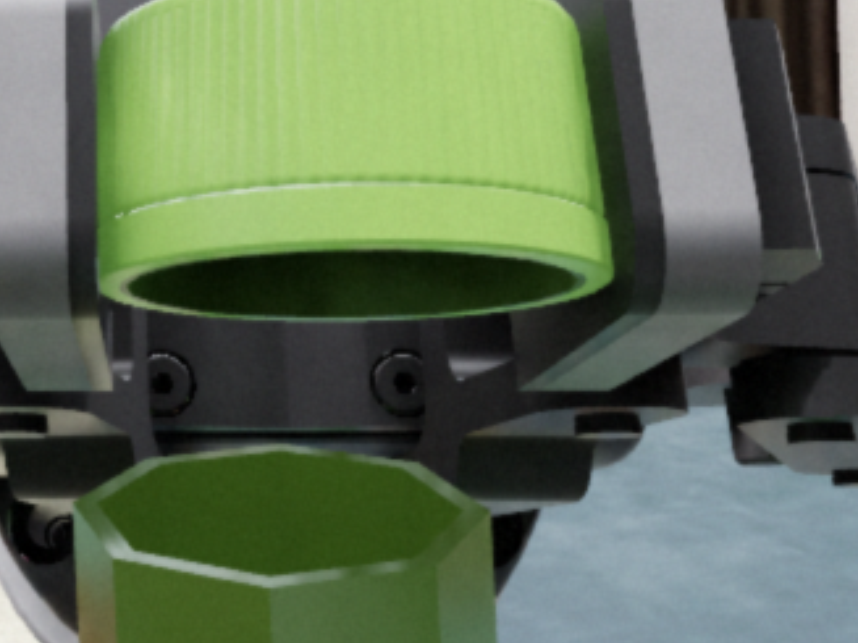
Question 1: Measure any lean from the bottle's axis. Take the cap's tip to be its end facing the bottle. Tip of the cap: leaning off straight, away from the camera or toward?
Toward
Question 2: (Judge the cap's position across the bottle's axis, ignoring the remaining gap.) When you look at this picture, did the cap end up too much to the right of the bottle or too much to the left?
right
